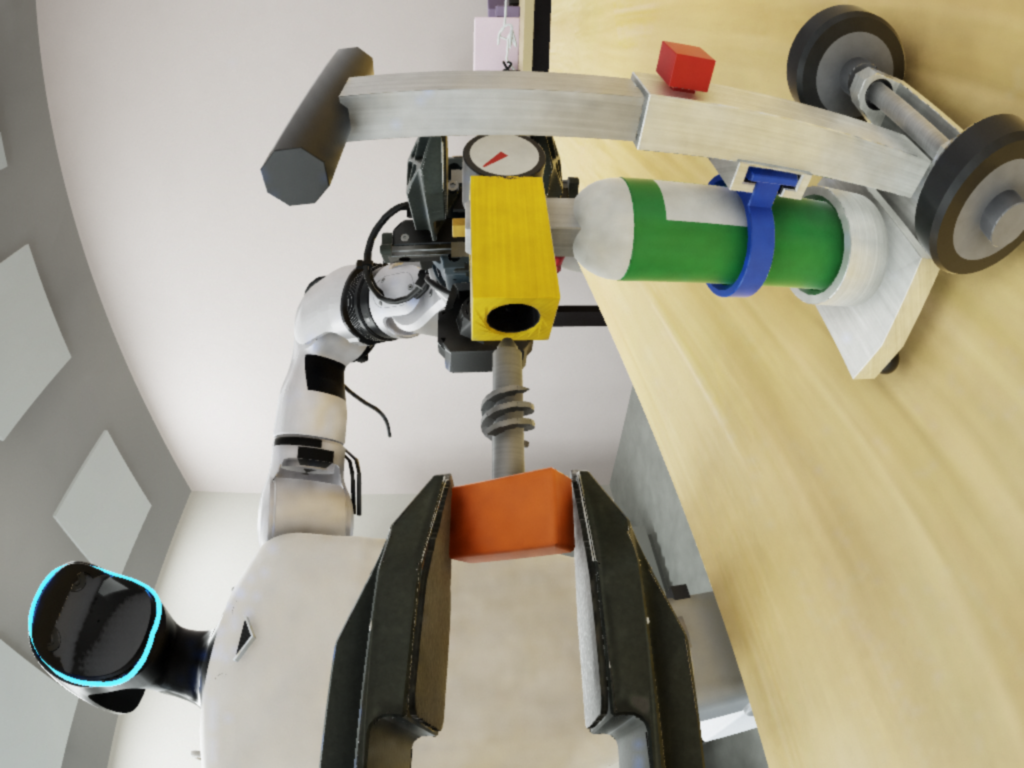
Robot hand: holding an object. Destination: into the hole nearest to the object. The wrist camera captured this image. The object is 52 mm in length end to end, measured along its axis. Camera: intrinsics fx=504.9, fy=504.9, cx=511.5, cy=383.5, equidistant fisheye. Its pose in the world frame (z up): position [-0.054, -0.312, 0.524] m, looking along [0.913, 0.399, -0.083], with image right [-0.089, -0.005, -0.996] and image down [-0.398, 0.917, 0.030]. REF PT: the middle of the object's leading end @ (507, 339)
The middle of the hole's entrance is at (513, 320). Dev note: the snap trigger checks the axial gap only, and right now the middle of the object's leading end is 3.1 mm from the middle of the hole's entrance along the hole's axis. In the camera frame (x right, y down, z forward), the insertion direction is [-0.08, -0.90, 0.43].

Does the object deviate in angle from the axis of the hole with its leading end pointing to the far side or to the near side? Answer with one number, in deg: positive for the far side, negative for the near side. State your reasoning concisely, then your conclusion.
Leading end at (507, 339)
50 mm back along its center line: (508, 546)
If it were straight, that would be at (524, 548)
The difference has a component of 1.9 px to the near side
At about 0.57 px/mm, that's 1.9 / 0.57 = 3.3 mm
Its rear end leans asin(3.3 / 50) = 4° that way, so its leading end points to the far side
Final answer: +4

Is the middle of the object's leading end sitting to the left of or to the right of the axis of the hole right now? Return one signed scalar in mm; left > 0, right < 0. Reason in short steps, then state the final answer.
Leading end at (507, 339), hole at (513, 320)
Gap along the axis ≈ 3.1 mm
Pushed straight in, it lands at (506, 328)
Its miss has a component of 7.5 px left
Scale that way ≈ 4.11 px/mm
Offset = 7.5 / 4.11 = 1.8 mm
Final answer: +1.8

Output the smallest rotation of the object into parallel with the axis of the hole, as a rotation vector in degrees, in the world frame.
[-3, -3, -4]

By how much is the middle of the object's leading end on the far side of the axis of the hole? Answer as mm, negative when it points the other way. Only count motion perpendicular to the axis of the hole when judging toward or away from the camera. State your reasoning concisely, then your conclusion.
Leading end at (507, 339), hole at (513, 320)
Gap along the axis ≈ 3.1 mm
Pushed straight in, it lands at (506, 328)
Its miss has a component of 8.0 px to the far side
Scale that way ≈ 2.17 px/mm
Offset = 8.0 / 2.17 = 3.7 mm
Final answer: +3.7

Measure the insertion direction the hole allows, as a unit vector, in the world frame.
[0.75, -0.66, 0.01]

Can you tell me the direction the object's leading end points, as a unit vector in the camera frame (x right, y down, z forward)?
[-0.01, -0.87, 0.49]
